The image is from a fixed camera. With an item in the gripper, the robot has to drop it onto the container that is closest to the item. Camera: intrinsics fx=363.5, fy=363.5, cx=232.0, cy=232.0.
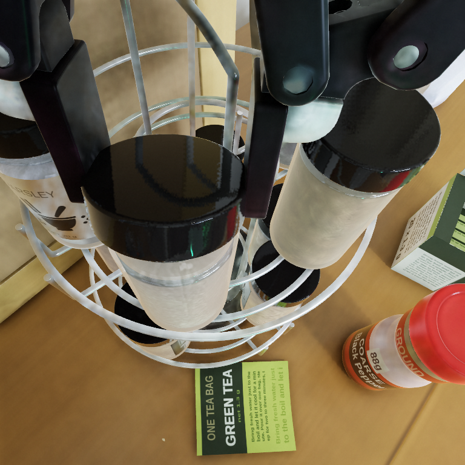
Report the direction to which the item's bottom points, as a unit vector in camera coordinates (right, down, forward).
[-0.08, 0.75, 0.66]
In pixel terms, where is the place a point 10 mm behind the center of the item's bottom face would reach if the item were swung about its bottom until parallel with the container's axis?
(166, 188)
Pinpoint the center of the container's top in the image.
(173, 220)
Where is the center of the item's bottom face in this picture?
(169, 207)
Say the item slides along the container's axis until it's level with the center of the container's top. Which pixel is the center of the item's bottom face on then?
(171, 223)
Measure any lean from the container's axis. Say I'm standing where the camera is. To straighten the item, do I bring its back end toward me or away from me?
Toward
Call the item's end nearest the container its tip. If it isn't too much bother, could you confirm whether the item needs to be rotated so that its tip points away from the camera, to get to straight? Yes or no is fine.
Yes
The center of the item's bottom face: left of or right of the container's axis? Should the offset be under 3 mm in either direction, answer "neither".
neither
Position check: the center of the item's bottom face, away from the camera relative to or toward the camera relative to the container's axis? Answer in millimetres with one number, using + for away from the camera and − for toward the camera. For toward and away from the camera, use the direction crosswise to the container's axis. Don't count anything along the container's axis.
-1
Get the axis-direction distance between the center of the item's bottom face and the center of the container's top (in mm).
10
